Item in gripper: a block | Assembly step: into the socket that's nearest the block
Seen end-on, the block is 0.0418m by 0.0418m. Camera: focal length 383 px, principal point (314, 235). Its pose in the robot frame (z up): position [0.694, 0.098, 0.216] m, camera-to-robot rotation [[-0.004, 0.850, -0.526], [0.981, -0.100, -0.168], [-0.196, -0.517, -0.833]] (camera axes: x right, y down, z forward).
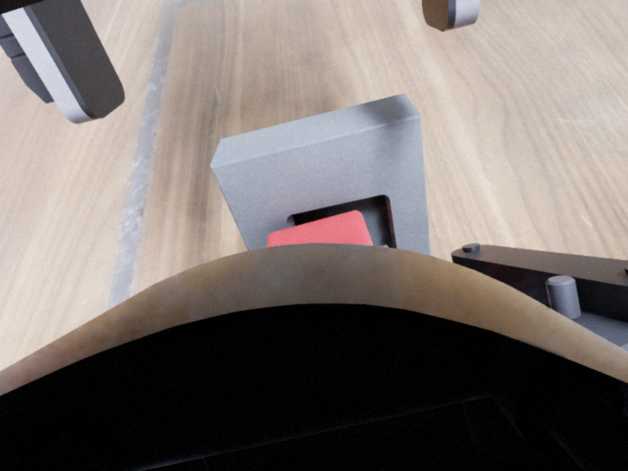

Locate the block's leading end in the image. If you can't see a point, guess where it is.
(324, 255)
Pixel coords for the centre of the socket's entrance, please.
(345, 245)
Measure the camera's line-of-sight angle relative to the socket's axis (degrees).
39
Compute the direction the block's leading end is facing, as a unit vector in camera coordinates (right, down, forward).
[-0.08, -0.57, 0.81]
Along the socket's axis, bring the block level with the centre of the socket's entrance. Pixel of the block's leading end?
(323, 251)
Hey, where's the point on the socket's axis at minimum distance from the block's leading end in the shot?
(346, 249)
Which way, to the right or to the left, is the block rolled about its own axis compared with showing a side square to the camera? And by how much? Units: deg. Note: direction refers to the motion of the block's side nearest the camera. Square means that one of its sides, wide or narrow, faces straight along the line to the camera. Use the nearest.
7° left
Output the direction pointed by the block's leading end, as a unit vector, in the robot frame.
[-0.92, -0.16, -0.37]
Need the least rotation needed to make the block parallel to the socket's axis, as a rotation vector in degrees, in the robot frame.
[1, 1, -3]
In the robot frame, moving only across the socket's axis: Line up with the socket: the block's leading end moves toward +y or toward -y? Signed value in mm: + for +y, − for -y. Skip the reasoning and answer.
10.5
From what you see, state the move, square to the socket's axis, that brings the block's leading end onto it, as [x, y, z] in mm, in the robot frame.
[-1.6, 10.5, 1.0]
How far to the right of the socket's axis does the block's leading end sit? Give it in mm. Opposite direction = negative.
-10.4
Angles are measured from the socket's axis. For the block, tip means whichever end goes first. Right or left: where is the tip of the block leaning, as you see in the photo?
left
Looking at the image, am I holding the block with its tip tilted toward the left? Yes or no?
Yes
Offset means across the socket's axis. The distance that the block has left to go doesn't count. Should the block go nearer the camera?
Yes
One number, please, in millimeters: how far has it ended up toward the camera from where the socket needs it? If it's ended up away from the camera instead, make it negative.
-2.1 mm
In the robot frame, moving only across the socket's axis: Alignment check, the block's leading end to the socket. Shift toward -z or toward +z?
+z
